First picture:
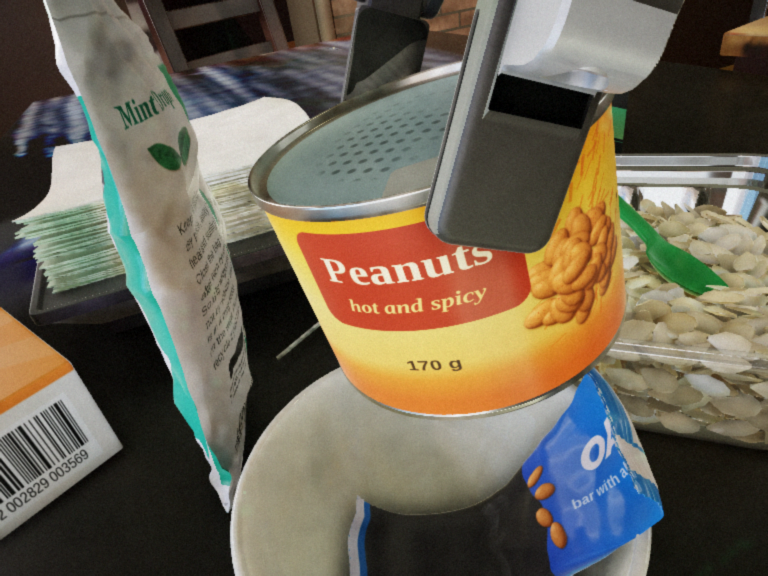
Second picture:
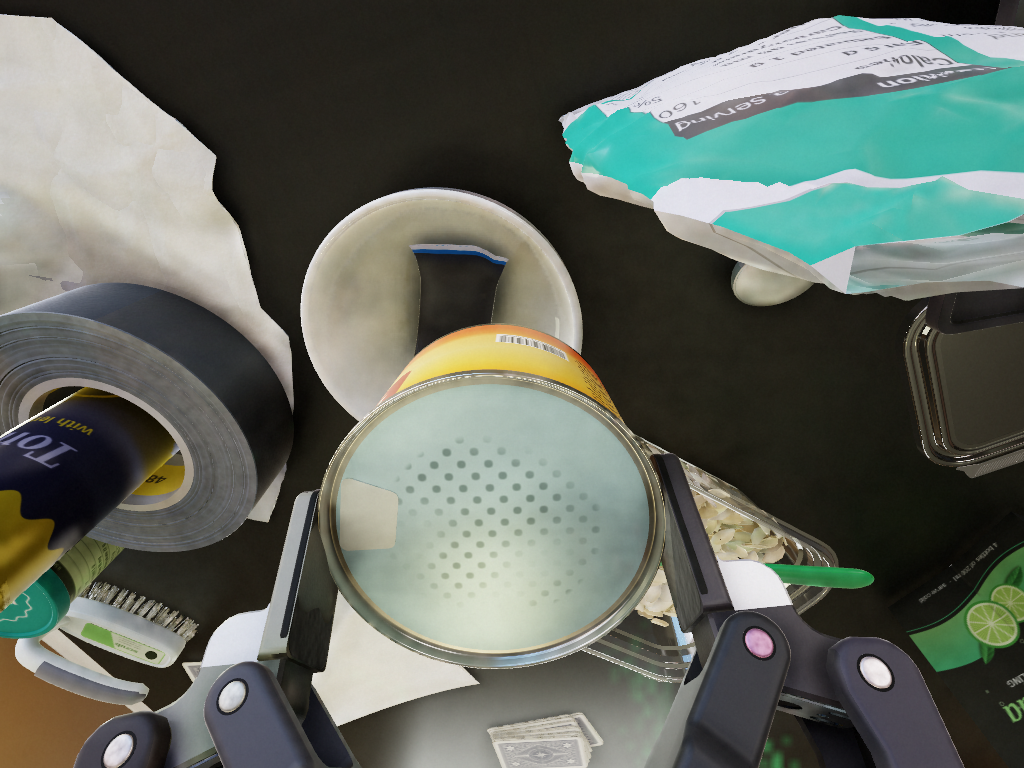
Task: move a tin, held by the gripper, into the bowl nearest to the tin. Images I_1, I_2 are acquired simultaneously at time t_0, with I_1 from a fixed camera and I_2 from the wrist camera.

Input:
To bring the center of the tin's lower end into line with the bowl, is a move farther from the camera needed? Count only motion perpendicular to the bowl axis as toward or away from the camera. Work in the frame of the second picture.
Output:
No

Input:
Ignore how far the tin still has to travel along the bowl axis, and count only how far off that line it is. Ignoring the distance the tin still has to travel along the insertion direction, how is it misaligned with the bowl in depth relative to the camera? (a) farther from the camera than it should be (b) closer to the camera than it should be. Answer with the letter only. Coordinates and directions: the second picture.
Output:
a

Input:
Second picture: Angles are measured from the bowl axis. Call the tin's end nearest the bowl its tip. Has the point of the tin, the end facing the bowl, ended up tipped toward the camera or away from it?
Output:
Away from it

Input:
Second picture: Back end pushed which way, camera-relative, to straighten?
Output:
Away from the camera.

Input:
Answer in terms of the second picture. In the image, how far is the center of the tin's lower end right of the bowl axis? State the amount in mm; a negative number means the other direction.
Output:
30.1

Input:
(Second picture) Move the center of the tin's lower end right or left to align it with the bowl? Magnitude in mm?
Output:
30.1 mm left
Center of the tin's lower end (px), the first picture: [471, 308]
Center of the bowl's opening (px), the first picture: [429, 471]
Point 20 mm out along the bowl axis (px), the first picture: [422, 424]
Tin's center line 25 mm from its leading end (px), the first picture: [451, 237]
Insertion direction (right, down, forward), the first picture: [0.13, 0.83, 0.55]
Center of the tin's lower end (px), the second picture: [499, 435]
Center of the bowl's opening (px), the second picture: [441, 341]
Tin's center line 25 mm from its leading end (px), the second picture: [496, 469]
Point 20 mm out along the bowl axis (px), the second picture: [432, 362]
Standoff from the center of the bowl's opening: 35.2 mm
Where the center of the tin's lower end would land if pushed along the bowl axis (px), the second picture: [503, 389]
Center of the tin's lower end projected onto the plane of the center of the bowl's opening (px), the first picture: [475, 393]
